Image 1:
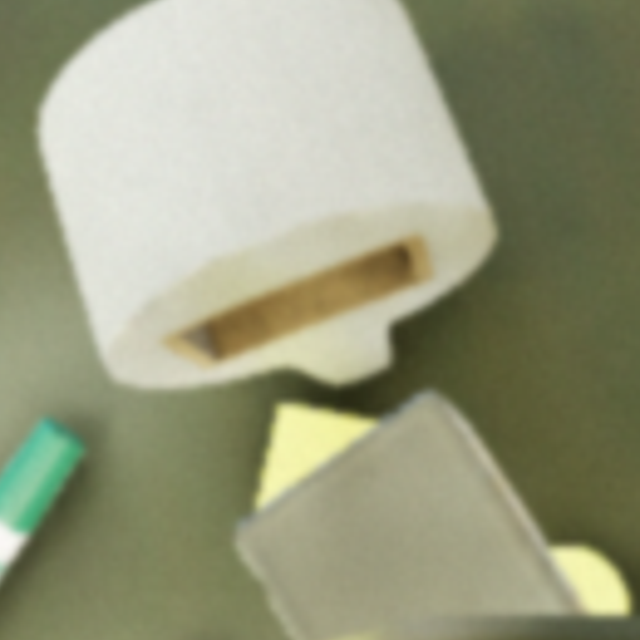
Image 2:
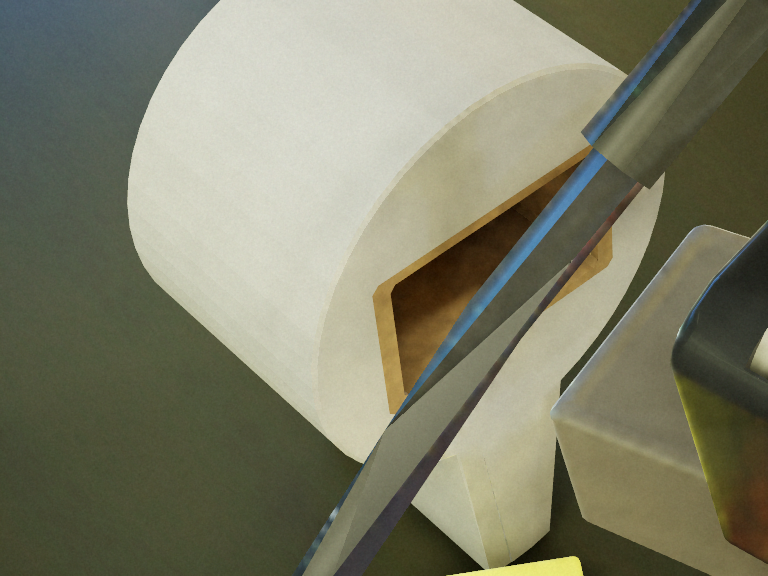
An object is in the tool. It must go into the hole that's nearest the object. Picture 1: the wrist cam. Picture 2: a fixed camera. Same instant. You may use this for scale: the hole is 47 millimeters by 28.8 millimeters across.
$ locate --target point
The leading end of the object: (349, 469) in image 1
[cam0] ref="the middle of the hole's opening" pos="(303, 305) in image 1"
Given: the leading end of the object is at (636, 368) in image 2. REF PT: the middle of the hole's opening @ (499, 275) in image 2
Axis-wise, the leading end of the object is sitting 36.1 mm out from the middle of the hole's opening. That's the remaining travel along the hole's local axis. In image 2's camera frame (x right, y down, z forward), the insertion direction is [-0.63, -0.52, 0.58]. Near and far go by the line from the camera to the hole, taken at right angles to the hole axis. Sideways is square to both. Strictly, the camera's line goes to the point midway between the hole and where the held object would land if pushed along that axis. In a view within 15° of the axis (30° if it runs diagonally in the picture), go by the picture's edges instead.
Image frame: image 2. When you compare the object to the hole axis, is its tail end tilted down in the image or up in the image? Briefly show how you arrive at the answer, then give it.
Leading end at (636, 368)
10 mm back along its center line: (688, 387)
If it were straight, that would be at (680, 401)
The difference has a component of 16.0 px up in the image
At about 6.21 px/mm, that's 16.0 / 6.21 = 2.6 mm
Its tail end leans asin(2.6 / 10) = 15° that way, so its leading end points down in the image
Answer: up
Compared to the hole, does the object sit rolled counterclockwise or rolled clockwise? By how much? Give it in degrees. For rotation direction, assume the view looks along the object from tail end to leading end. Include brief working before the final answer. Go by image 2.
Across its leading end, its midline runs from (560, 467) to (708, 274)
Matched to the hole, that would run from (558, 457) to (710, 284)
So it's rolled about 6° counterclockwise
Answer: counterclockwise, 6°
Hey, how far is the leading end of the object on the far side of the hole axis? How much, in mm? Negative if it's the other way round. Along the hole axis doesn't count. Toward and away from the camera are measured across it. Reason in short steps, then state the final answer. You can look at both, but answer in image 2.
Image 2: leading end at (636, 368), hole at (499, 275)
Image 1: leading end at (349, 469), hole at (303, 305)
Let g be the gap along the axis, d the offset away from image 2's camera, and s the offset downward in image 2
s ≈ -1.8 mm
In image 2 it looks 27.0 mm out along the axis: 0.84 g + 0.54 d = 27.0
In image 1 it looks -2.3 mm across the axis (right is positive): 0.61 d - 0.79 s = -2.3
Solving: g = 36.1 mm, d = -6.1 mm
Answer: -6.1
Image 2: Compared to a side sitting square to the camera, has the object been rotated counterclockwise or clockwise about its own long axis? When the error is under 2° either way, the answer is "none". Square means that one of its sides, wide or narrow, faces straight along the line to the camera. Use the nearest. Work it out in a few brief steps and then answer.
Across its leading end, its midline runs from (560, 467) to (708, 274)
Square to the camera, that would run from (587, 497) to (685, 238)
So it's rolled about 33° clockwise
Answer: clockwise
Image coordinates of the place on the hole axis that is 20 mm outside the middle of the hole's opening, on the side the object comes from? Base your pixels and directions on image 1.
(335, 394)
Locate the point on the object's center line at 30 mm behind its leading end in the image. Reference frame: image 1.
(431, 599)
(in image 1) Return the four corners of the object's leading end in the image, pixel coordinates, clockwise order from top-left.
(227, 529), (430, 384), (461, 416), (283, 540)
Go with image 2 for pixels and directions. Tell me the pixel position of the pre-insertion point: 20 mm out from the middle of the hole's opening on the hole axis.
(577, 335)
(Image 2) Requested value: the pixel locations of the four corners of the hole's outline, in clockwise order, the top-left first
(389, 288), (594, 151), (598, 264), (405, 399)
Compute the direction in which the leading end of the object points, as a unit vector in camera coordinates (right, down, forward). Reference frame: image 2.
[-0.77, -0.29, 0.57]
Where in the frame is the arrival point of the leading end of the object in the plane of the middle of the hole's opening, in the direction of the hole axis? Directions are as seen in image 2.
(490, 256)
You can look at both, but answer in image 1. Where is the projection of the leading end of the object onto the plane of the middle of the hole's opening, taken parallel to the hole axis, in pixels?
(289, 301)
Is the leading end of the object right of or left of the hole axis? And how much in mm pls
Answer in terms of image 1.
left, 2.3 mm
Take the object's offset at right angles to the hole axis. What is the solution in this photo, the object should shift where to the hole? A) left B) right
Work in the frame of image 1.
B
